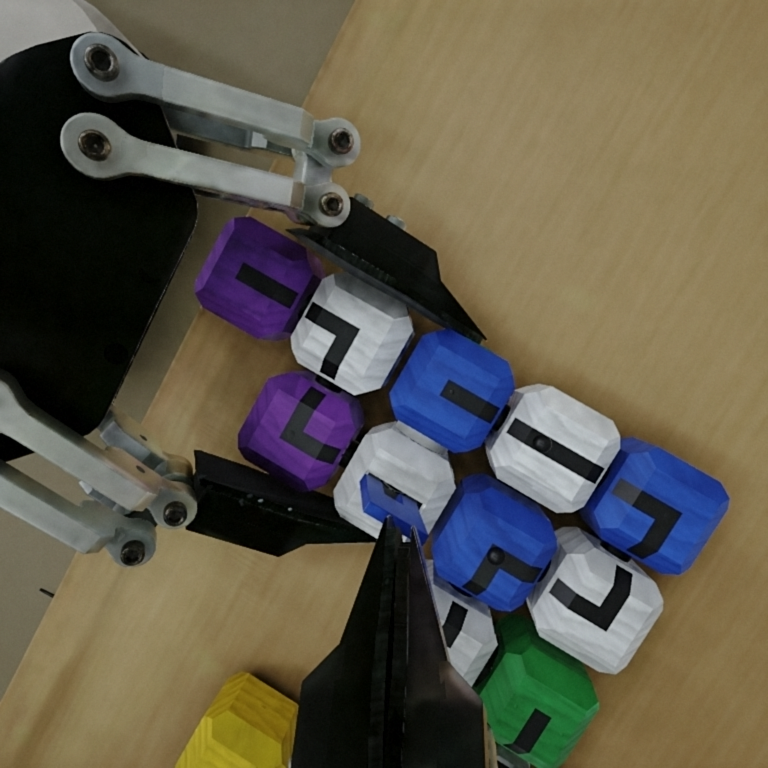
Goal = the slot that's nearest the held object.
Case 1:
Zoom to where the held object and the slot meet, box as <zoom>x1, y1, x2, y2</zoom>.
<zoom>330, 420, 440, 530</zoom>
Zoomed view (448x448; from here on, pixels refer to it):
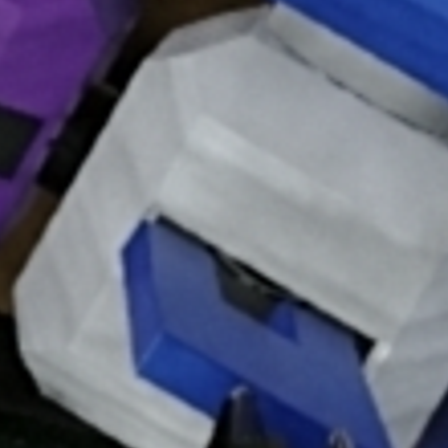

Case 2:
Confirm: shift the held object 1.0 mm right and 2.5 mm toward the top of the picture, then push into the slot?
Not yet. That move goes the wrong way. Tilt the held object's tail end 10.3° left and 6.3° toward the top of the picture, pivoting on its leading end. Twist it 3.2° counterclockwise, as seen from its tail end. Shift the held object 1.0 mm right and 2.5 mm toward the bottom of the picture. Then push it straight in.

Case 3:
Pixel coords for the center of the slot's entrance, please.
[253, 302]

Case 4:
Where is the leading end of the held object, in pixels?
[232, 281]

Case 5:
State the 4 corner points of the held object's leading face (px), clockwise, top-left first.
[142, 209], [338, 326], [321, 352], [124, 236]

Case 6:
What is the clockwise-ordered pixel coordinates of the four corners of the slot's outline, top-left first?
[158, 212], [378, 342], [348, 392], [129, 262]

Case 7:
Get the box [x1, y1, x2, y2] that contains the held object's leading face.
[124, 209, 338, 352]

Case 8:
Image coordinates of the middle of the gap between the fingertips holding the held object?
[295, 394]

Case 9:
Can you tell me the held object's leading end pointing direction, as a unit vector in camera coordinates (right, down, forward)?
[-0.08, -0.15, 0.98]

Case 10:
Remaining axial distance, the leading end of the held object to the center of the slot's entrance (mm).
Can't tell exactly from nearly end-on: about 0 to 13 mm. A side view would settle it.

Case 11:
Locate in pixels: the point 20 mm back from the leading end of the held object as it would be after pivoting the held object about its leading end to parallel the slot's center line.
[199, 368]

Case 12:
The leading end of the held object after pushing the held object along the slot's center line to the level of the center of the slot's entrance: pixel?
[238, 264]
